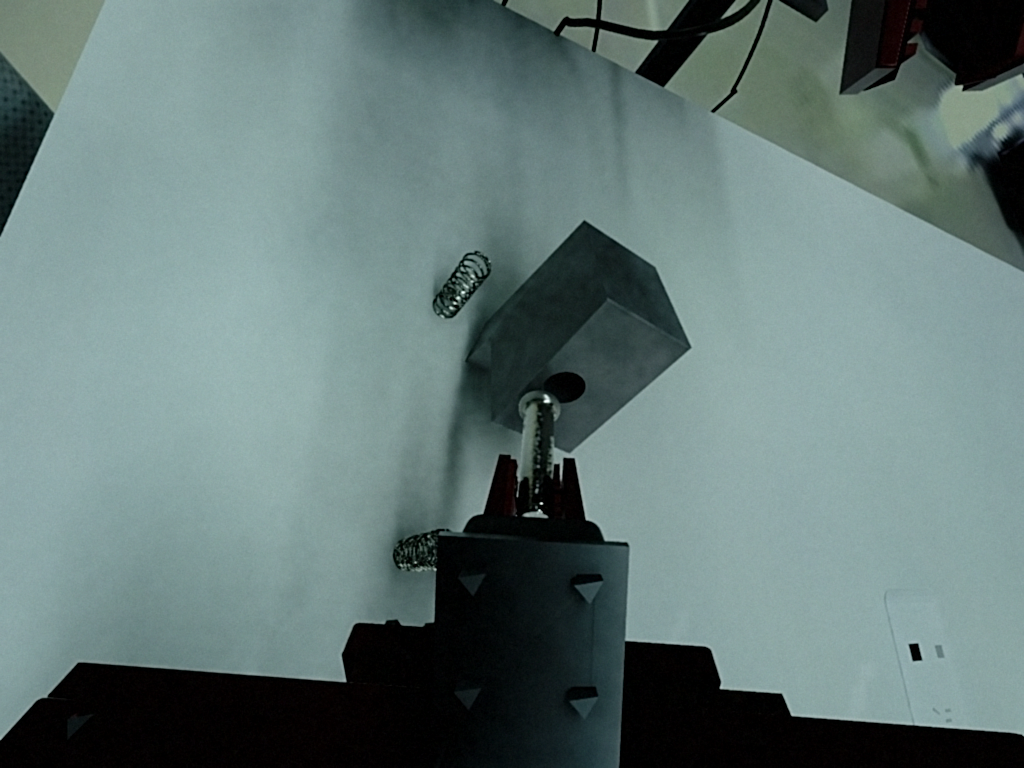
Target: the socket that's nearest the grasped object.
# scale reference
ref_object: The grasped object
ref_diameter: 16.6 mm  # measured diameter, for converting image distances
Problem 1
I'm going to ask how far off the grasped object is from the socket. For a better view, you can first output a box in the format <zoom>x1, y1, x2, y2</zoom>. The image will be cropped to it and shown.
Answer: <zoom>430, 340, 630, 540</zoom>
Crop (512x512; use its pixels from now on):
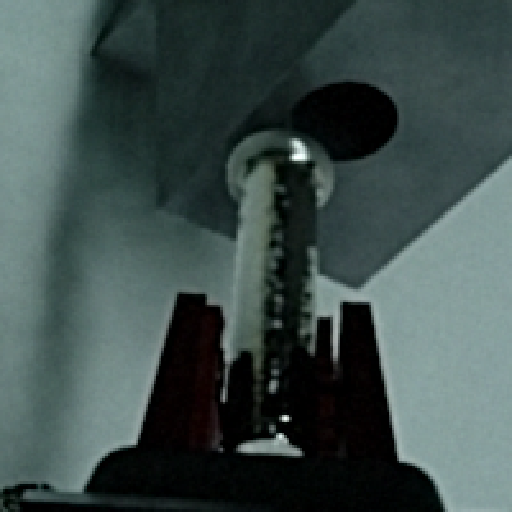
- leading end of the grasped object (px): [280, 168]
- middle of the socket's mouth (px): [342, 123]
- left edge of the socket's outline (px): [287, 130]
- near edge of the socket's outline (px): [338, 83]
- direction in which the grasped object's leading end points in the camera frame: [0.07, -0.58, 0.81]
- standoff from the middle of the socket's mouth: 7 mm
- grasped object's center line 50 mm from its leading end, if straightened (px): [309, 443]
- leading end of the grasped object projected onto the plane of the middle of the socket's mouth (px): [277, 135]
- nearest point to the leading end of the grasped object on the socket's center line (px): [347, 156]
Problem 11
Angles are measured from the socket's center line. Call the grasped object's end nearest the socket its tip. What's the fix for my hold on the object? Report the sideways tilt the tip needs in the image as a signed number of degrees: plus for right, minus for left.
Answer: -5°
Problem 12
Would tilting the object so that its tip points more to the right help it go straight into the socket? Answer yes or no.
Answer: no
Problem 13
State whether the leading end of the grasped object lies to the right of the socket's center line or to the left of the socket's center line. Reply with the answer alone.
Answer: left
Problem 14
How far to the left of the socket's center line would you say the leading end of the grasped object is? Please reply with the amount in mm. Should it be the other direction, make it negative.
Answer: 11
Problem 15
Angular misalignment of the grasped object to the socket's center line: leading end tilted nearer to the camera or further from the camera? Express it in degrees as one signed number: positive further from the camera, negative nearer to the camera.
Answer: 9
